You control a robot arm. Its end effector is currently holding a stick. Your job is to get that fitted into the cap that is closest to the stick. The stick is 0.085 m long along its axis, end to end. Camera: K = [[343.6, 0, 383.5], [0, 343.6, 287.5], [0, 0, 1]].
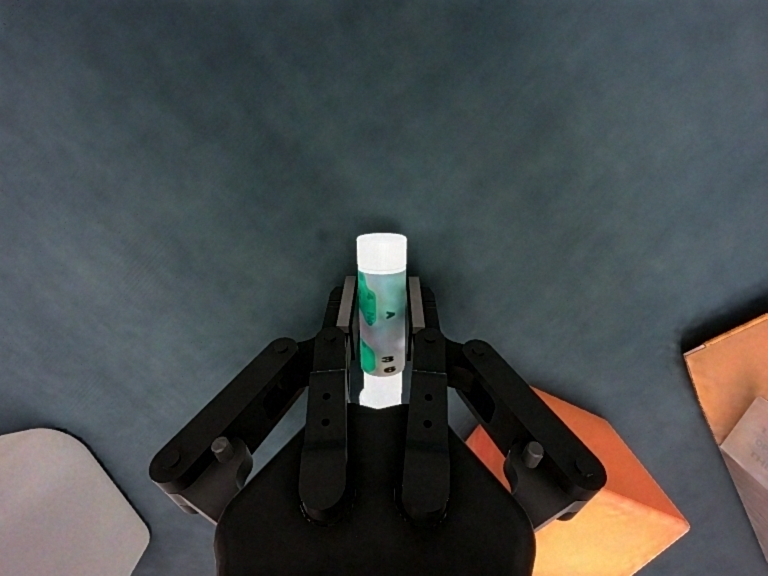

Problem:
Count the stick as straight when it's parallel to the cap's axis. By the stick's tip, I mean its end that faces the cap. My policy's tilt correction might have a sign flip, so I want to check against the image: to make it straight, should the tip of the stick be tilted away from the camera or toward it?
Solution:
The tip should be tilted away from the camera.
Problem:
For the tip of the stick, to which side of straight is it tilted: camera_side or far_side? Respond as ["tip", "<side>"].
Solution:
["tip", "camera_side"]
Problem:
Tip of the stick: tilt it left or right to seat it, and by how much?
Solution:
Right by 2°
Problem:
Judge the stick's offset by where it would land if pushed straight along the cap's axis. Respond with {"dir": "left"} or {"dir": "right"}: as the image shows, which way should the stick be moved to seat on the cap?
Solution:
{"dir": "left"}
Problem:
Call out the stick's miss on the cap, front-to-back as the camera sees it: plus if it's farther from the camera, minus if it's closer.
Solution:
-4.8 mm
